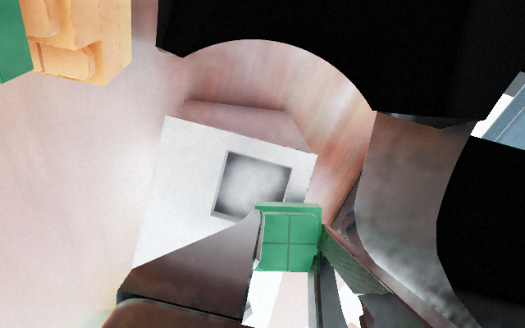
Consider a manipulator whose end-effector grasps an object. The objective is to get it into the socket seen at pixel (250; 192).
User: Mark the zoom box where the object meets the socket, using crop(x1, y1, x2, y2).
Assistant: crop(130, 78, 380, 328)
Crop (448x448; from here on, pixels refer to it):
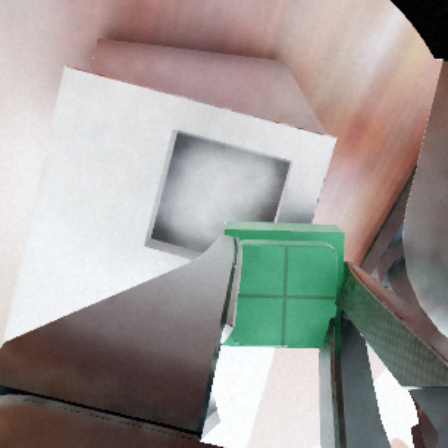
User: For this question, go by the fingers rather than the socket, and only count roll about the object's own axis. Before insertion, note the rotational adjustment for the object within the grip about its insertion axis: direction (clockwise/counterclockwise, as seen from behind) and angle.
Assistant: Clockwise, 12°
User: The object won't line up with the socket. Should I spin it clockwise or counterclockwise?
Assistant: Spin it 13° clockwise.
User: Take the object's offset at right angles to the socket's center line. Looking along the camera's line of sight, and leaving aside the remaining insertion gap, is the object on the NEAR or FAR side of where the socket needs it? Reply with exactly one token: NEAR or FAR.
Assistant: FAR
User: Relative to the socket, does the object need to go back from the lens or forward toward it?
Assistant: Forward toward the lens, 18 mm.
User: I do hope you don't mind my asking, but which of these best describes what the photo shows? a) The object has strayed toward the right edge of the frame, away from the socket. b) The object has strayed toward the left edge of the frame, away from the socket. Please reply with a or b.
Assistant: a
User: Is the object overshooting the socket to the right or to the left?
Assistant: right
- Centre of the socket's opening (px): (217, 204)
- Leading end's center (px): (278, 277)
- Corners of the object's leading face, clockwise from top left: (225, 221), (336, 224), (331, 332), (221, 330)
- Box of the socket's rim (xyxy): [143, 128, 293, 279]
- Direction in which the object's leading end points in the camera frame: [-0.01, -0.06, 1.00]
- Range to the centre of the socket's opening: 12.8 cm
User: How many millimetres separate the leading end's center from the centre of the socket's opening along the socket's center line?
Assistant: Can't tell exactly from nearly end-on: roughly 0 to 12 mm. A side view would settle it.
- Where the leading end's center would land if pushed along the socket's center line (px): (278, 273)
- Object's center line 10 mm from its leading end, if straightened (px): (280, 291)
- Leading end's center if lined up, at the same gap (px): (215, 207)
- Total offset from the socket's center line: 27 mm
